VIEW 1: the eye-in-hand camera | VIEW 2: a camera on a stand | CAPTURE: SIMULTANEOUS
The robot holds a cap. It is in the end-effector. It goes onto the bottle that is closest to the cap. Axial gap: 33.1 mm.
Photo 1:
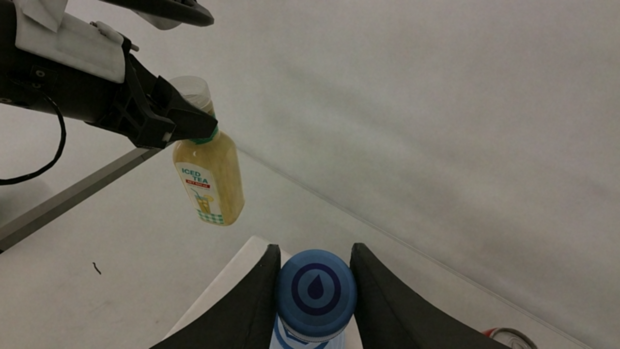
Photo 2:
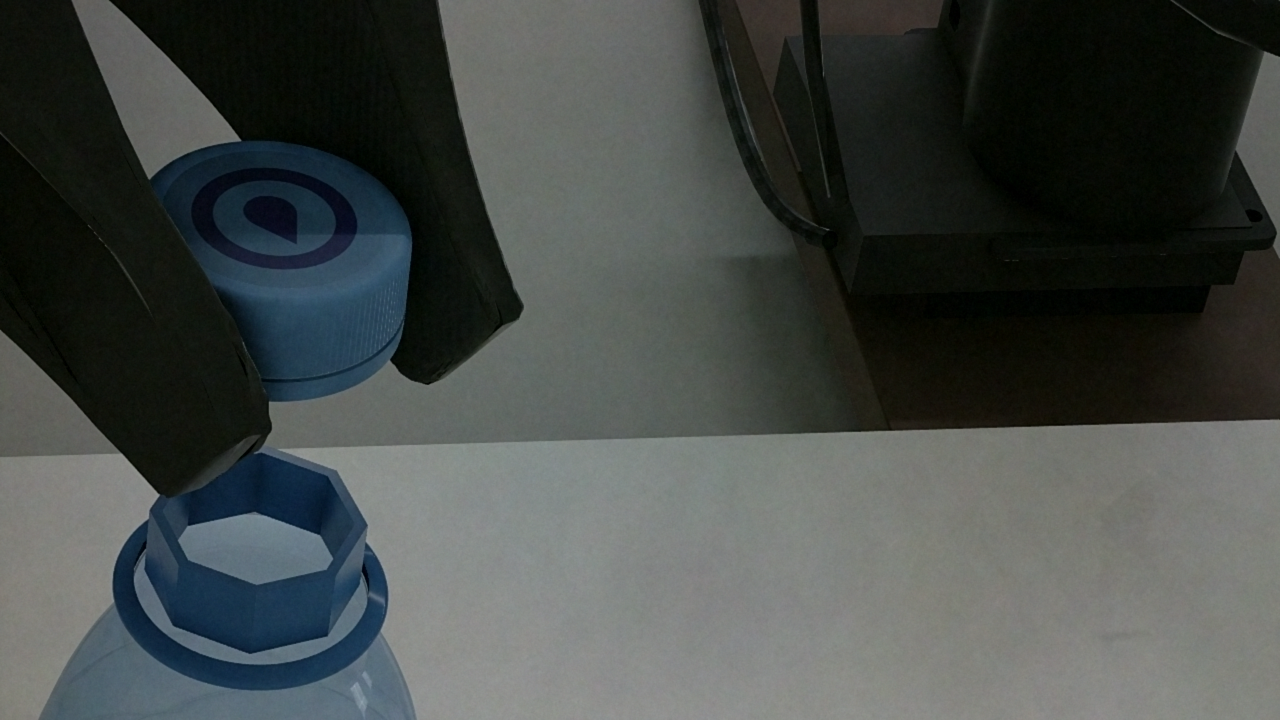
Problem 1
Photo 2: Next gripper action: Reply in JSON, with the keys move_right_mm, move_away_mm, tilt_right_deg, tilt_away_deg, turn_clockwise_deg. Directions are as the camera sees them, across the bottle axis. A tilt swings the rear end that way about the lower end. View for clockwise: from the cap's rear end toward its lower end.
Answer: {"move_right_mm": 2.1, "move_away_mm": 2.0, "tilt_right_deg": -1, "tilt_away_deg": -2, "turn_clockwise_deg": 0}
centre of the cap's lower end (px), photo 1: (314, 297)
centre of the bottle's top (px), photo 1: (304, 314)
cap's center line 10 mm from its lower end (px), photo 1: (315, 290)
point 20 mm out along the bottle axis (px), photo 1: (306, 304)
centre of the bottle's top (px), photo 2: (258, 517)
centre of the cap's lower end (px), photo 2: (262, 312)
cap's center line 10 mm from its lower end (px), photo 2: (271, 241)
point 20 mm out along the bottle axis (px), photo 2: (273, 390)
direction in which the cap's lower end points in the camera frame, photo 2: [-0.16, 0.77, 0.62]
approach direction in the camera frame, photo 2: [-0.15, 0.75, 0.65]
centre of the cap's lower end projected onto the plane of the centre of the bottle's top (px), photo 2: (239, 526)
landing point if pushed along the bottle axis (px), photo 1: (310, 315)
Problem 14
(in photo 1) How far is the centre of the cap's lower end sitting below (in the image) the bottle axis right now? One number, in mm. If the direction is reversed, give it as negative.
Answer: 0.1
